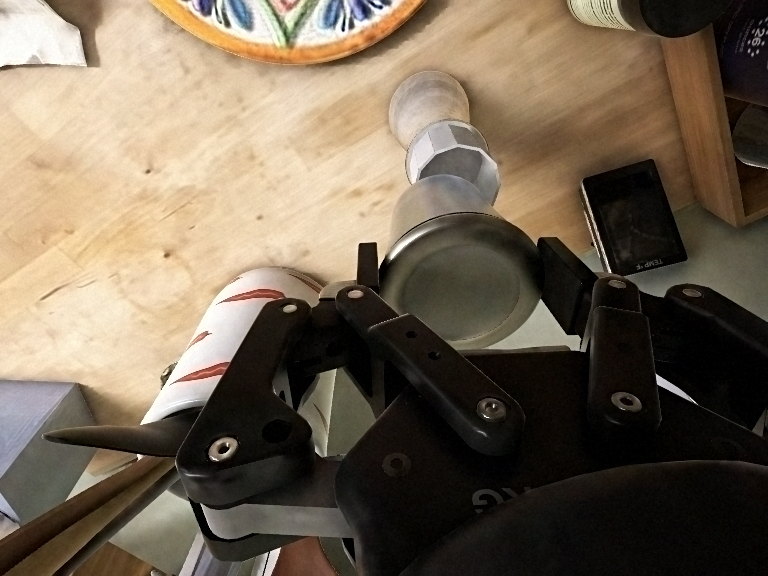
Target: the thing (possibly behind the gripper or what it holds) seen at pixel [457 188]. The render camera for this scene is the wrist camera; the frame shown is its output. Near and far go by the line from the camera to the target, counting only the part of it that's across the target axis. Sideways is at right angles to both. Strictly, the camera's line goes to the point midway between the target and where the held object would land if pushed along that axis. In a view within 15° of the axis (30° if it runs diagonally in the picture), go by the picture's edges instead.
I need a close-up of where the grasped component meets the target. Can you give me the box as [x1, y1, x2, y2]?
[290, 130, 520, 360]
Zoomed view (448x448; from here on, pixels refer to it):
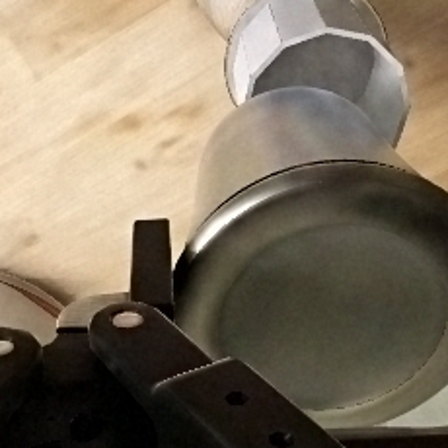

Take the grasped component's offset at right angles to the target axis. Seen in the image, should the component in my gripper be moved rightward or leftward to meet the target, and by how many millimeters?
Rightward, 13.0 mm

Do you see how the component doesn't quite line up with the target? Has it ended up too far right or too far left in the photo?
It's ended up too far left.

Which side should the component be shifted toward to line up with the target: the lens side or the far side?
the lens side

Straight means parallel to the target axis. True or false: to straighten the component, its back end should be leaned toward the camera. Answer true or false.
true

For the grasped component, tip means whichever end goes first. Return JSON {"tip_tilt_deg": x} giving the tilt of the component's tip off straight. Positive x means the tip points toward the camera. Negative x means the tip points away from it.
{"tip_tilt_deg": 3}
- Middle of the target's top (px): (325,113)
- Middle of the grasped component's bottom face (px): (290,176)
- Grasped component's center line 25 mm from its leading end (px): (304,225)
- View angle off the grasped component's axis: 28°
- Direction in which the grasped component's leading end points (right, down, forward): [-0.03, -0.59, 0.81]
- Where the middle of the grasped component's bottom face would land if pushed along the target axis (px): (288,168)
